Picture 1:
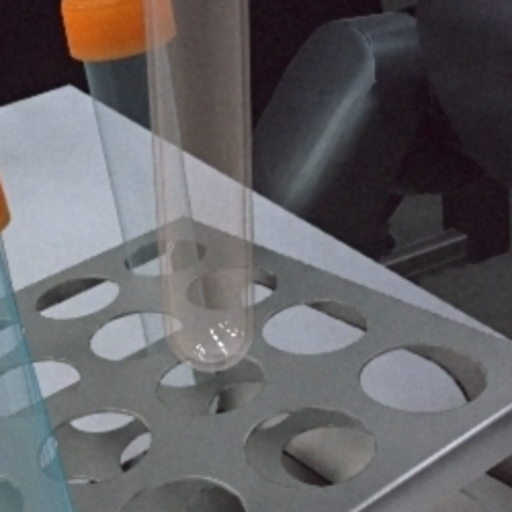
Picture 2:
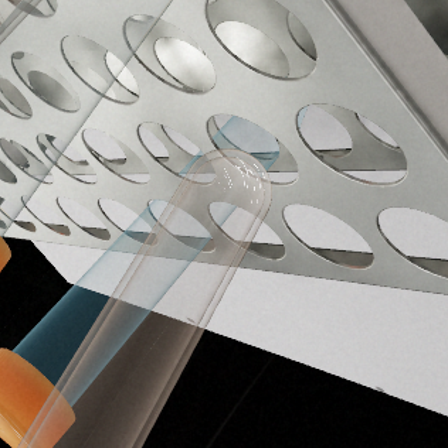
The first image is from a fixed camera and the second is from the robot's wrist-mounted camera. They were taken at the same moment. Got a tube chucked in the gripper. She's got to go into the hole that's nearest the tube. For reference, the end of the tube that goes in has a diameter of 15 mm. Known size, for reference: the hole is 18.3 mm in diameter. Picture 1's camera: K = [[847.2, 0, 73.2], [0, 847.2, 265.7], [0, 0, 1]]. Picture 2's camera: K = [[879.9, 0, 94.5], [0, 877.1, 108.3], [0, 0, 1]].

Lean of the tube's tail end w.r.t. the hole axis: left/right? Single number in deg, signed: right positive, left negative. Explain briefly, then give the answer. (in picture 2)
Leading end at (245, 160)
50 mm back along its center line: (103, 407)
If it were straight, that would be at (81, 404)
The difference has a component of 19.3 px right
At about 6.84 px/mm, that's 19.3 / 6.84 = 2.8 mm
Its tail end leans asin(2.8 / 50) = 3° that way, so its leading end points left
So: 3

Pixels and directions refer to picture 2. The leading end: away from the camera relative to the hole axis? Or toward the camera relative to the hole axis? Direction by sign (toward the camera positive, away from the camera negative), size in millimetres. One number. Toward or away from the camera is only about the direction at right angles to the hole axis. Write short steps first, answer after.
Picture 2: leading end at (245, 160), hole at (251, 150)
Picture 1: leading end at (210, 366), hole at (210, 382)
Let g be the gap along the axis, d the offset away from picture 2's camera, and s the offset to the right in picture 2
s ≈ 0.1 mm
In picture 2 it looks 2.1 mm out along the axis: 0.89 g + 0.46 d = 2.1
In picture 1 it looks 2.5 mm out along the axis: 0.83 g - 0.5 d - 0.26 s = 2.5
Solving: g = 2.7 mm, d = -0.6 mm
So: 0.6

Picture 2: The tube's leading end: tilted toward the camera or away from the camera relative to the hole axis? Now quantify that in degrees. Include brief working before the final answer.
If it were straight, the tube would be seen about 64° from end-on
It's seen about 56° from end-on
Its tail end leans 64 - 56 = 8° toward the camera, so its leading end points away from the camera
So: away, 8°
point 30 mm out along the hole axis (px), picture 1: (183, 221)
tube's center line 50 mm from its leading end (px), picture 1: (198, 65)
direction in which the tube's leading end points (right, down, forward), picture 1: [0.09, 0.93, 0.35]
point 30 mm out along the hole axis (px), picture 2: (160, 285)
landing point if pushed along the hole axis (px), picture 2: (253, 149)
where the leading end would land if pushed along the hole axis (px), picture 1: (212, 379)
